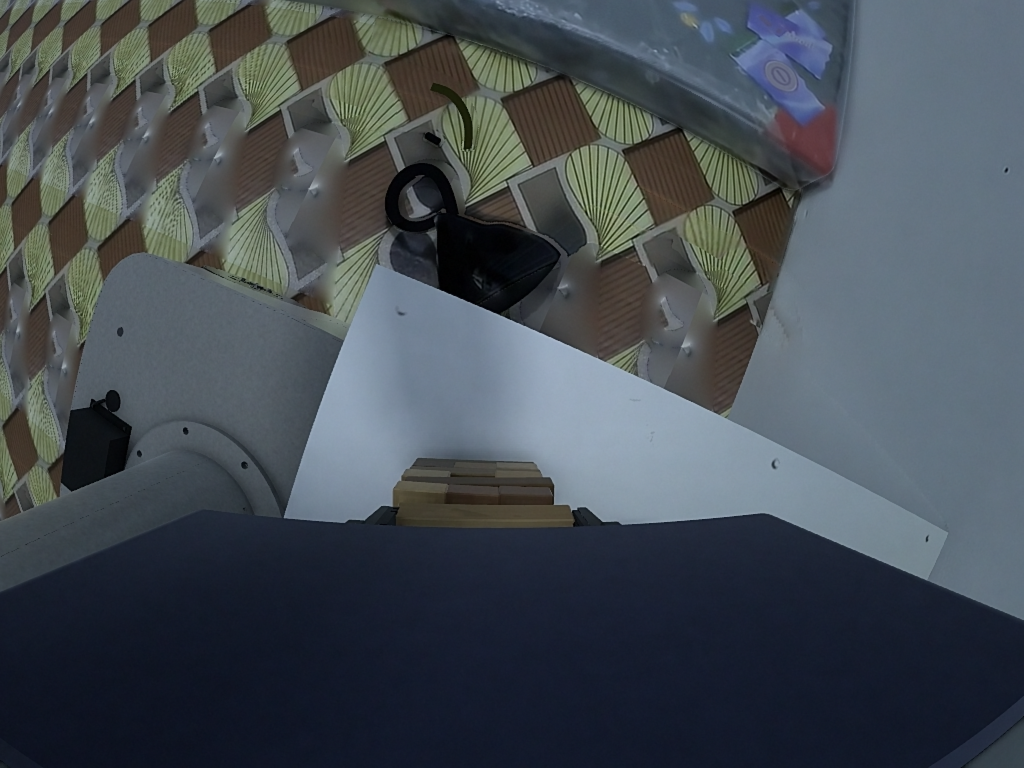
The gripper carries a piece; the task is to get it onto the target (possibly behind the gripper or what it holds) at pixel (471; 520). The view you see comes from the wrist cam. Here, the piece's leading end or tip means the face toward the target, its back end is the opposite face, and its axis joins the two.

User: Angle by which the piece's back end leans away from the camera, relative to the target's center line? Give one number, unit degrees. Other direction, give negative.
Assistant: 8.0

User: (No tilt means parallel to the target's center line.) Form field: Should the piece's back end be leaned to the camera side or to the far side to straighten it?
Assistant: The back end should be leaned 8.0° to the camera side.
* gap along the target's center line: 8 mm
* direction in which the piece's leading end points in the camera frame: [-0.05, -0.20, 0.98]
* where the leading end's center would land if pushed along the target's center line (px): (484, 522)
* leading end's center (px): (483, 528)

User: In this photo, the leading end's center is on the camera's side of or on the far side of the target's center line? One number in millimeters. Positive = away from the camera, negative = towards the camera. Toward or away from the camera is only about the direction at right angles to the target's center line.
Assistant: 0

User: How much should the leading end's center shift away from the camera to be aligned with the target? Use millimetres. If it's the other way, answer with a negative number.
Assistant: 0
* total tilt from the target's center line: 8.0°
